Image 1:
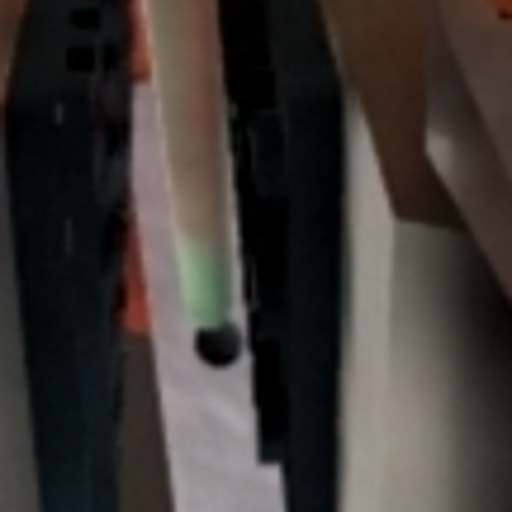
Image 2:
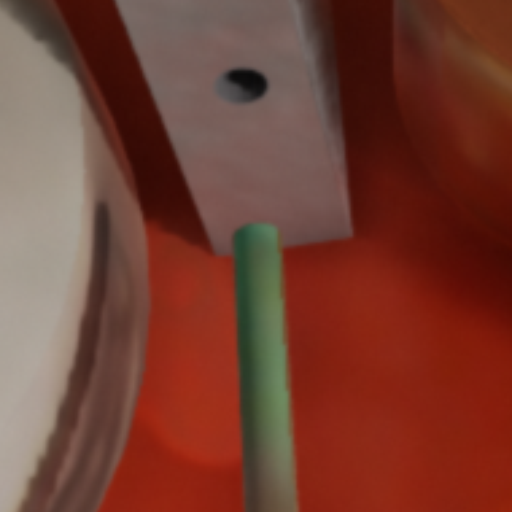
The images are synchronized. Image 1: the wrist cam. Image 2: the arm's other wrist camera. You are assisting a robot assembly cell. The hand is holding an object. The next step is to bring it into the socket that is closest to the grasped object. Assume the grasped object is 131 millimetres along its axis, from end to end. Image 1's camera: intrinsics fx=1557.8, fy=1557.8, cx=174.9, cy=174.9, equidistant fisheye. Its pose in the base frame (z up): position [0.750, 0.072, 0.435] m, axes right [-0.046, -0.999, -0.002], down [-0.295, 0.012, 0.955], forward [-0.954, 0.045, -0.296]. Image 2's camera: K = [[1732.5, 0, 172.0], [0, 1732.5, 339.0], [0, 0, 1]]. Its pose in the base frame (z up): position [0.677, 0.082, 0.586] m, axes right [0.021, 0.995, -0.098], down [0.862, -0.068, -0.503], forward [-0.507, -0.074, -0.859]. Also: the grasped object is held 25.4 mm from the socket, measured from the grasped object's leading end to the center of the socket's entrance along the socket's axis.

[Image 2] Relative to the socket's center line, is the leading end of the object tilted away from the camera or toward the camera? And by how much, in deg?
Toward, 4°
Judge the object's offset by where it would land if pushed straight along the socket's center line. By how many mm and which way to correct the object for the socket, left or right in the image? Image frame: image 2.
1.0 mm left
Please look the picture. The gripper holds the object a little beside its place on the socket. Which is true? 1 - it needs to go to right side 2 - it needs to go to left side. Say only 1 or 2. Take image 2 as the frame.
2
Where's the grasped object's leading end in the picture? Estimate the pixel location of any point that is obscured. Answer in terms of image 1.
(208, 303)
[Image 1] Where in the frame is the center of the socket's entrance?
(219, 342)
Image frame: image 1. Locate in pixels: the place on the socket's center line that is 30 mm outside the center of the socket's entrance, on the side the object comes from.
(214, 299)
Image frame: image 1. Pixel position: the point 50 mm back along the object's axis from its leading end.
(196, 171)
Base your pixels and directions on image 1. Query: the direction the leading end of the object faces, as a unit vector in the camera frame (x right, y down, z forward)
[0.04, 0.35, 0.93]
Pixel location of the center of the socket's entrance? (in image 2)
(241, 86)
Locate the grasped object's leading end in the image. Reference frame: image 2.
(256, 234)
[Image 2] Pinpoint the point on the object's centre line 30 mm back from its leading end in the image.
(267, 436)
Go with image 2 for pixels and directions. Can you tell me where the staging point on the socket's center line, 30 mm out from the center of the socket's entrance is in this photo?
(250, 261)
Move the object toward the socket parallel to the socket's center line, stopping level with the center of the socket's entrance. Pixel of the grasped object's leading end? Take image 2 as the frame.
(248, 87)
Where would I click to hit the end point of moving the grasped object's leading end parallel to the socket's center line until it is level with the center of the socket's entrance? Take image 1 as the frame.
(212, 340)
